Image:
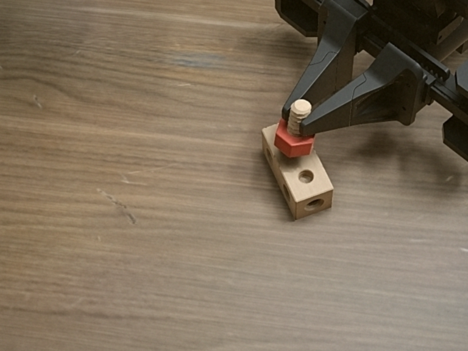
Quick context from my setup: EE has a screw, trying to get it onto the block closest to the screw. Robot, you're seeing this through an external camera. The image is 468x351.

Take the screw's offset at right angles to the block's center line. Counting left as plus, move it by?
-2 mm
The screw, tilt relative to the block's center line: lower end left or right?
left
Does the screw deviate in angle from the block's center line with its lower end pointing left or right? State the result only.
left
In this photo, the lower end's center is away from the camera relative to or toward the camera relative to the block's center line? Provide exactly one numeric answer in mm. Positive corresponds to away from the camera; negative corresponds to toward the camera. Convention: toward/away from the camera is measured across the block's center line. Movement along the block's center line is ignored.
4
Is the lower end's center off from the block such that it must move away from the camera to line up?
no
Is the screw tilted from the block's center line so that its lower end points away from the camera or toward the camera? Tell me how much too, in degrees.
toward, 9.6°
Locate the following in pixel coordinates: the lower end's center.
(294, 142)
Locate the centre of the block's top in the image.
(296, 157)
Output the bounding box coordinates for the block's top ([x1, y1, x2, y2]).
[260, 115, 334, 202]
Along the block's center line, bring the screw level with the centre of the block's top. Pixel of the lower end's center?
(294, 152)
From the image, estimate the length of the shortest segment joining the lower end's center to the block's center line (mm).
4 mm
